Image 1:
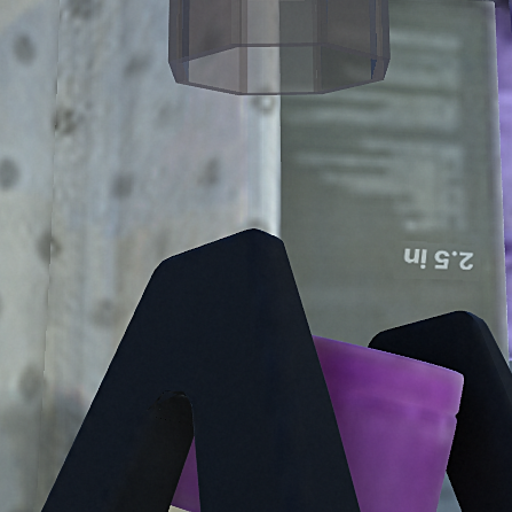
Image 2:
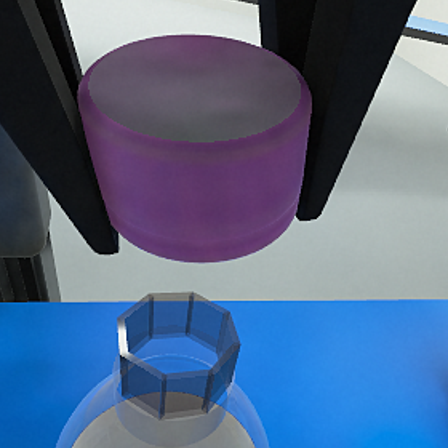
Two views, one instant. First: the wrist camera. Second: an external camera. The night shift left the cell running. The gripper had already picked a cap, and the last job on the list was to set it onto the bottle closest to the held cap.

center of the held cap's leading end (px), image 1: [317, 343]
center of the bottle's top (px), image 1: [280, 71]
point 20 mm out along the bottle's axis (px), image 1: [281, 260]
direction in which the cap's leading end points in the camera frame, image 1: [0.20, -0.93, 0.31]
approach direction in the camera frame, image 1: [-0.03, -0.96, 0.29]
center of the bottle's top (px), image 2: [179, 331]
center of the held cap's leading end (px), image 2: [202, 193]
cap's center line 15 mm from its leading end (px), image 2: [198, 97]
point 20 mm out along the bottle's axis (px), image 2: [187, 248]
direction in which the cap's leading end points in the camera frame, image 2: [-0.07, 0.57, 0.82]
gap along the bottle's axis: 28.5 mm
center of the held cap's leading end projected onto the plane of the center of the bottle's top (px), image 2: [188, 320]
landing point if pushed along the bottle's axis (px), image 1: [313, 69]
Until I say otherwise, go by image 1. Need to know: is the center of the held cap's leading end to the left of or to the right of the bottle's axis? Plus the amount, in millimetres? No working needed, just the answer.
right, 3.6 mm
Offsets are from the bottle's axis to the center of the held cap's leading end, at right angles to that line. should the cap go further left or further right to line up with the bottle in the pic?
further left
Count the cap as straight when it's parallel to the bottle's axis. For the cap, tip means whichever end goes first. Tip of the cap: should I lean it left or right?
Left.
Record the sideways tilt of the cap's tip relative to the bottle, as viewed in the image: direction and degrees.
Right, 13°
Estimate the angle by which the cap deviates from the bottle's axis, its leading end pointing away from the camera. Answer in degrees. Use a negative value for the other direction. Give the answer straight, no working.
1
